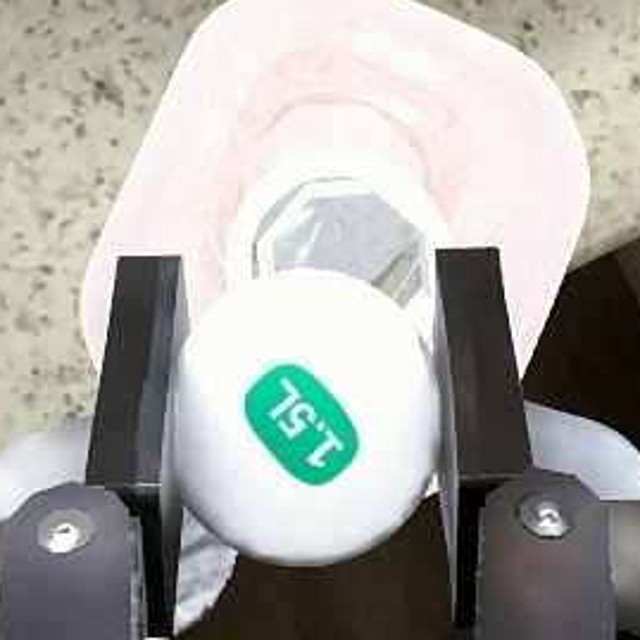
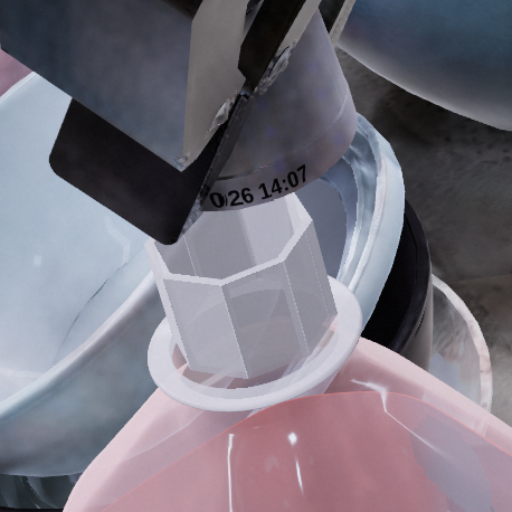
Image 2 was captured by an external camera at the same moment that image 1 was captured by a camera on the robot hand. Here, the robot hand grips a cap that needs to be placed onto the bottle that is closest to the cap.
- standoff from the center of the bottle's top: 22 mm
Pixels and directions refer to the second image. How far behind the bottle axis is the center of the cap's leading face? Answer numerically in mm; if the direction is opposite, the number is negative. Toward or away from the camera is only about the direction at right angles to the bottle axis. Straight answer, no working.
-13
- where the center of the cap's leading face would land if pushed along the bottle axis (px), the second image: (283, 268)
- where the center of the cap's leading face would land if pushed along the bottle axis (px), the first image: (308, 372)
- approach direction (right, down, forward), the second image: [0.22, 0.82, 0.53]
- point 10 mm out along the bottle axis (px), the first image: (350, 279)
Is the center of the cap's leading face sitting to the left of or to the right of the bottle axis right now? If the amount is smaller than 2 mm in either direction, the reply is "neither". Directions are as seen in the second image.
right
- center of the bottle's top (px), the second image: (227, 232)
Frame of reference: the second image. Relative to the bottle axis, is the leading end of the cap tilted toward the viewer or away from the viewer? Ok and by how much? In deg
toward, 1 degree
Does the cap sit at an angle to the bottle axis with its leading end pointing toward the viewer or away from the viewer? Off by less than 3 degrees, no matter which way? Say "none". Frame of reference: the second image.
none
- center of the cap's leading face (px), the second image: (249, 145)
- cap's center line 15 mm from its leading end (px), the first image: (304, 419)
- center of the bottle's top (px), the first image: (349, 272)
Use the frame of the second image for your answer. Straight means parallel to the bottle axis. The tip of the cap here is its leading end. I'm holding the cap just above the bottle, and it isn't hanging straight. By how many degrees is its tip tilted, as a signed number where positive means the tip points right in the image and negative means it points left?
2°
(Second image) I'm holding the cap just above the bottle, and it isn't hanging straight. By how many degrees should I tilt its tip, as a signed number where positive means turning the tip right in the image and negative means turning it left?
-2°
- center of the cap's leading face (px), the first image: (306, 400)
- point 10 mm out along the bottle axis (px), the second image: (211, 178)
